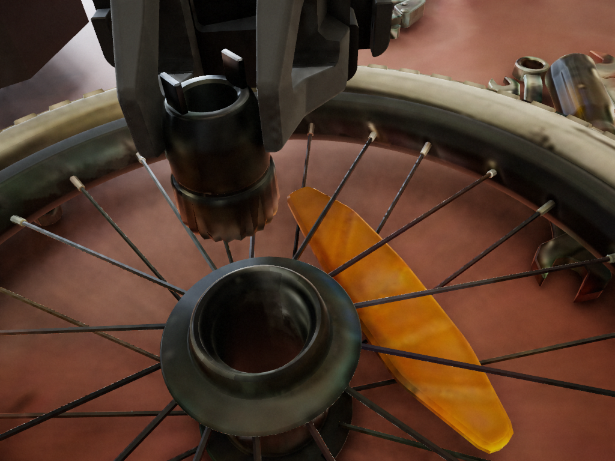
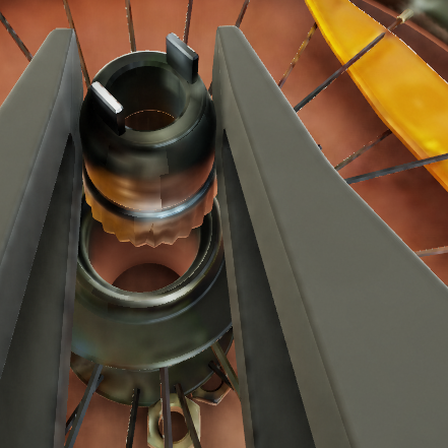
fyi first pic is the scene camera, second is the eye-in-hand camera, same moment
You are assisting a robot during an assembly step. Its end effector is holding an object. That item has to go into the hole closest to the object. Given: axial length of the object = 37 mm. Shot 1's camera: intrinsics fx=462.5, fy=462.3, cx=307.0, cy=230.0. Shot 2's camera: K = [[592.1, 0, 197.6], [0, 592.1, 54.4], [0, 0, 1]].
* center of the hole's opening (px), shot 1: [257, 315]
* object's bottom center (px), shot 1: [231, 210]
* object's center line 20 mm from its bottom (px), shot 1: [217, 142]
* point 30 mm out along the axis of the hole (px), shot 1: [243, 245]
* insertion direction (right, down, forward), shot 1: [0.04, 0.69, 0.73]
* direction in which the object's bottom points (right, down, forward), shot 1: [0.03, 0.69, 0.72]
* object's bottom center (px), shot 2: [152, 190]
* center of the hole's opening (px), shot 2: [141, 222]
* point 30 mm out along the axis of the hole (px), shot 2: [137, 159]
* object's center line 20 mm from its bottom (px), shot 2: [148, 134]
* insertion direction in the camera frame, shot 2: [-0.04, 0.63, 0.77]
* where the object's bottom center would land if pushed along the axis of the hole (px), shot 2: [154, 257]
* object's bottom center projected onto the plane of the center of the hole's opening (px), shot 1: [248, 291]

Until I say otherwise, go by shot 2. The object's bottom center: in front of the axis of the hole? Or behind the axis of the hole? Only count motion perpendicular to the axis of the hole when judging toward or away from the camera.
in front

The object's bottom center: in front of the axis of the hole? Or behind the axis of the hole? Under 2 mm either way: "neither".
in front

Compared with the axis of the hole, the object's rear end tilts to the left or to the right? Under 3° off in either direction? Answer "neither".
neither

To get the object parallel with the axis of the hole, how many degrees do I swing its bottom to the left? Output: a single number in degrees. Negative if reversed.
0.5

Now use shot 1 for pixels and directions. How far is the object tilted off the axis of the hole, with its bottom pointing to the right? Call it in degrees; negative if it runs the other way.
-0.6
